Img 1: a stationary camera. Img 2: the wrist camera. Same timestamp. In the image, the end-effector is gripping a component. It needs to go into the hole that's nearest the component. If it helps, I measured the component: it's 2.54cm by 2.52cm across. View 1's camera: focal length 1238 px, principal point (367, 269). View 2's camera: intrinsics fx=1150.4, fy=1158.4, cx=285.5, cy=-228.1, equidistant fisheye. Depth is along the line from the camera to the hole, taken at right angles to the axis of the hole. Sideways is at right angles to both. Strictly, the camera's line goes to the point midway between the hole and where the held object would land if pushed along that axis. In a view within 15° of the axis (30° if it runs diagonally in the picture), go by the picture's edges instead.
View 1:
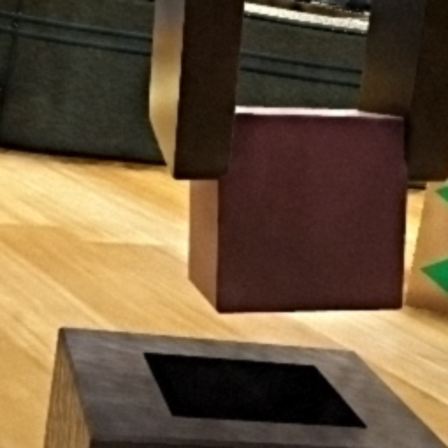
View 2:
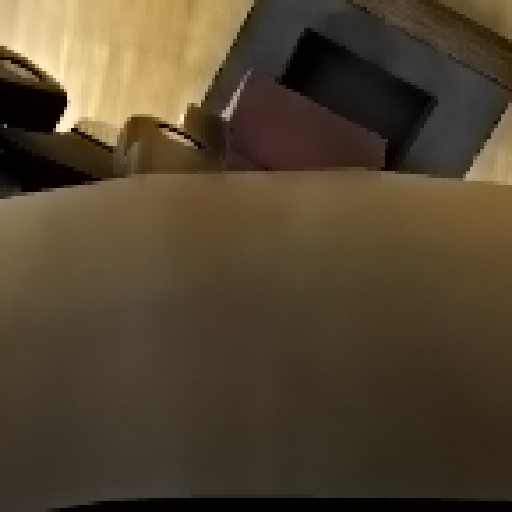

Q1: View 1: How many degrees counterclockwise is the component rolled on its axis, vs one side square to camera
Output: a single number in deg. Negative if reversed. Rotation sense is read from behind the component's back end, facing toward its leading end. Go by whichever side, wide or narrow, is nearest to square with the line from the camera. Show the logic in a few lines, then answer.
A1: Across its leading end, its midline runs from (201, 296) to (376, 293)
Square to the camera, that would run from (200, 292) to (380, 297)
So it's rolled about 13° counterclockwise
Final answer: 13
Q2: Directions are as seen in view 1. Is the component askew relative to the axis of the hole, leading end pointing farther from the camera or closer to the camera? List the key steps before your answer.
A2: Leading end at (290, 294)
20 mm back along its center line: (294, 152)
If it were straight, that would be at (314, 155)
The difference has a component of 0.8 px farther from the camera
At about 0.86 px/mm, that's 0.8 / 0.86 = 0.9 mm
Its back end leans asin(0.9 / 20) = 3° that way, so its leading end points closer to the camera
Final answer: Closer
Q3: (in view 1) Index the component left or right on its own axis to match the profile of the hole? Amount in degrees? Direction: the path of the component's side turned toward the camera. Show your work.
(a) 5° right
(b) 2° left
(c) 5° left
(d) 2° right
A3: Across its leading end, its midline runs from (201, 296) to (376, 293)
Matched to the hole, that would run from (201, 297) to (375, 292)
So it's rolled about 2° left
Final answer: d
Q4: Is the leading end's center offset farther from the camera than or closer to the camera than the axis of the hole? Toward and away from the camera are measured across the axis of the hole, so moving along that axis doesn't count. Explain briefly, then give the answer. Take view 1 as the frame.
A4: View 1: leading end at (290, 294), hole at (250, 388)
View 2: leading end at (283, 160), hole at (337, 124)
Let g be the gap along the axis, d the offset away from view 1's camera, and s the offset to the right in view 1
s ≈ 3.4 mm
In view 1 it looks 13.8 mm out along the axis: 0.95 g + 0.31 d = 13.8
In view 2 it looks 9.3 mm out along the axis: 0.39 g + 0.86 d - 0.32 s = 9.3
Solving: g = 12.4 mm, d = 6.4 mm
Final answer: Farther
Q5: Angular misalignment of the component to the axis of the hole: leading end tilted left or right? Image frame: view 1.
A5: Right
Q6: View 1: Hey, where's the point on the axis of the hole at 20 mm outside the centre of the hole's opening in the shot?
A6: (273, 248)
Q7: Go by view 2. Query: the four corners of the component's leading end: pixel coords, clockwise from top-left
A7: (251, 66), (387, 139), (314, 246), (184, 177)
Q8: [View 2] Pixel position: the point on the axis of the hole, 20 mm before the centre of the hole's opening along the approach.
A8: (316, 167)
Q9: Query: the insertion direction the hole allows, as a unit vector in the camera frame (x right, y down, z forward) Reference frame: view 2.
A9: [0.21, -0.06, 0.98]
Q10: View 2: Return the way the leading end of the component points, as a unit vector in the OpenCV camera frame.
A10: [0.14, -0.19, 0.97]
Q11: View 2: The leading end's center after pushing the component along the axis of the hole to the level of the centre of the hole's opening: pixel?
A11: (298, 133)
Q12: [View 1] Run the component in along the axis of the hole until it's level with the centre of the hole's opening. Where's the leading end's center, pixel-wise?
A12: (276, 378)
